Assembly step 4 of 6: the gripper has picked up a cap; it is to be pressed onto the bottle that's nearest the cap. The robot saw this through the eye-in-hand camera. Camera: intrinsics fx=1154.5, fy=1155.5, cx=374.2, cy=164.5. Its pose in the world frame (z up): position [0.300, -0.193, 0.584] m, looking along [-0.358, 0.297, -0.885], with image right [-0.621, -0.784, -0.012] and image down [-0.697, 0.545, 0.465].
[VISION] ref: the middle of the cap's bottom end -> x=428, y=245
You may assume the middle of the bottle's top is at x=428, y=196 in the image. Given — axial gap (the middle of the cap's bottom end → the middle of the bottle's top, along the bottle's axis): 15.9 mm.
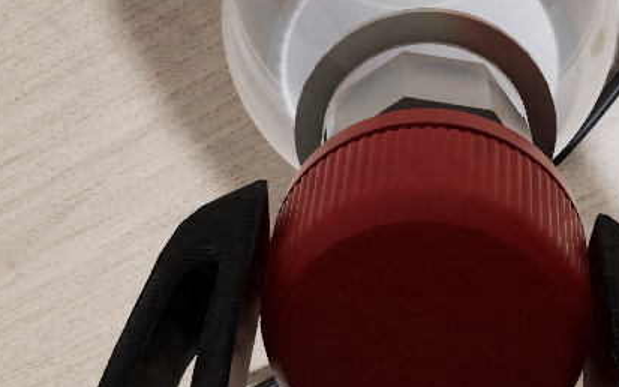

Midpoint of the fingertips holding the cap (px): x=429, y=240
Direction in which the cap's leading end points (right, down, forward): [0.07, -0.47, 0.88]
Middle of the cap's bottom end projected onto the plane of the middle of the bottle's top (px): x=424, y=171
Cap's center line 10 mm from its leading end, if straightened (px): x=431, y=302
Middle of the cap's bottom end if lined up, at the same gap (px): x=433, y=273
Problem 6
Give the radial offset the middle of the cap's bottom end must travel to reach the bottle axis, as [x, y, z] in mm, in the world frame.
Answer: [-3.0, 1.6, 0.0]
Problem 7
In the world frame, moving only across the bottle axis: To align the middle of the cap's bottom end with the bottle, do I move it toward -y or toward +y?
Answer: +y
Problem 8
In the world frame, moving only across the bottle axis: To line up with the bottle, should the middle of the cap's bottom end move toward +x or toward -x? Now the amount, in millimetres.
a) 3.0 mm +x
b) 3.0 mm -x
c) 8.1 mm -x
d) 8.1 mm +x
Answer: b
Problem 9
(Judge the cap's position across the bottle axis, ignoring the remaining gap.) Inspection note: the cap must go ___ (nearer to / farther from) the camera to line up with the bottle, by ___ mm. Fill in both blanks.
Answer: Farther from, 3.3 mm
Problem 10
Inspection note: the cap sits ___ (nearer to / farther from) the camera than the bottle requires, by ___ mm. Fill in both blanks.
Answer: Nearer to, 3.3 mm
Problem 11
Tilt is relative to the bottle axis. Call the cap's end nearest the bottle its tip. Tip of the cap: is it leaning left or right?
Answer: Right.
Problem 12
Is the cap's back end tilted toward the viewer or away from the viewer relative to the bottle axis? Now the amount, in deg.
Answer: 0°
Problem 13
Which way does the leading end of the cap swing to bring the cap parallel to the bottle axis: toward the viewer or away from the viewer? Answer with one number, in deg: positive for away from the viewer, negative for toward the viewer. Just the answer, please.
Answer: 0
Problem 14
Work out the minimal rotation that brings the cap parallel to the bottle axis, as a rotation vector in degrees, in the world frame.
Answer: [3, -2, 0]
